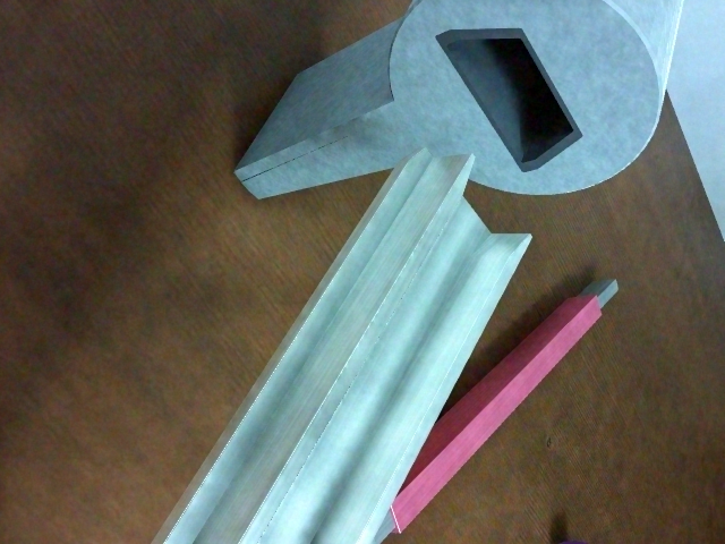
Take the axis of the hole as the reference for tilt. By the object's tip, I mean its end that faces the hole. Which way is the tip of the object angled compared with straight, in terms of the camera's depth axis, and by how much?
Toward the camera, 10°
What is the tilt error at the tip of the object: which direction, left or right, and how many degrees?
Right, 8°
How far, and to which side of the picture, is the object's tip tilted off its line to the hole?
8° to the right
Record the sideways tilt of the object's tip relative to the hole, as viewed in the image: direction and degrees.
Right, 8°
